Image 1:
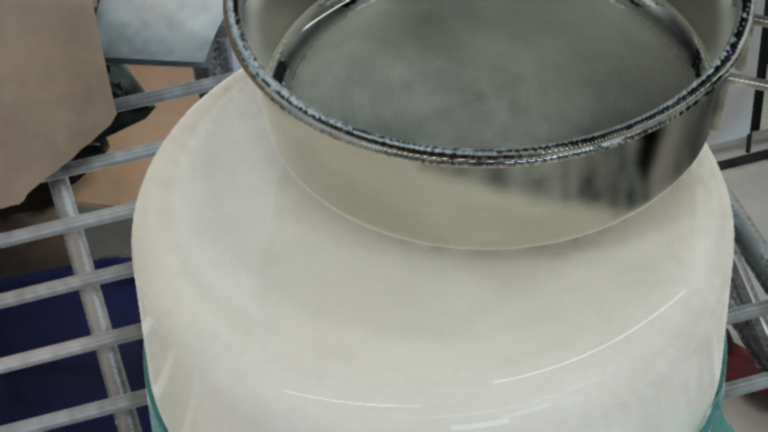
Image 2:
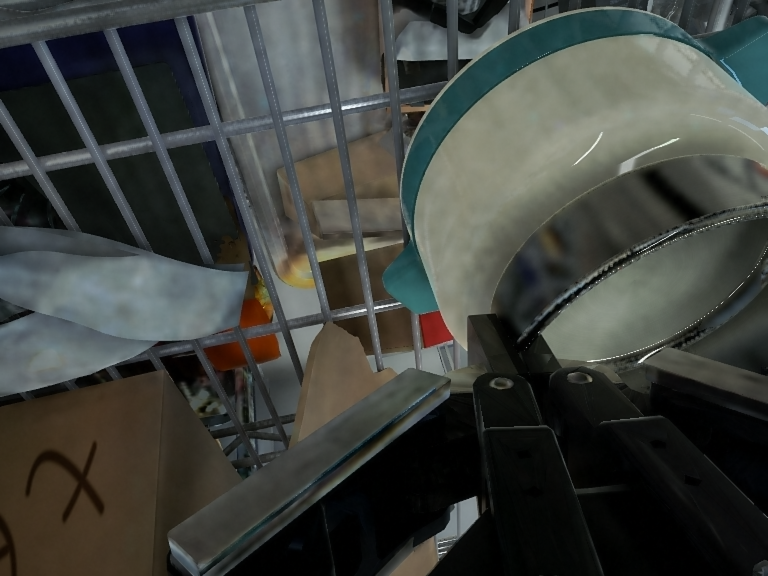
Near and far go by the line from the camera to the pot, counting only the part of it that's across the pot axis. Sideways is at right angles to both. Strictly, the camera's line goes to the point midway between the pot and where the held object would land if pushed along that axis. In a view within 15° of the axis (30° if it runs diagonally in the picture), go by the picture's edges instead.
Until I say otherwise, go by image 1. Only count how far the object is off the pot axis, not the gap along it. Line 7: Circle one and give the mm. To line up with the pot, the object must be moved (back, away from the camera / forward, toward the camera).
Forward, toward the camera, 11.3 mm
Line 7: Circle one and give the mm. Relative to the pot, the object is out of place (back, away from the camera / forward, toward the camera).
Back, away from the camera, 11.3 mm
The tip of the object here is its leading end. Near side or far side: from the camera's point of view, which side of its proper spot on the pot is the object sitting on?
Far side
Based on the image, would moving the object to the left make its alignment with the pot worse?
No
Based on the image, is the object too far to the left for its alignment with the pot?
No
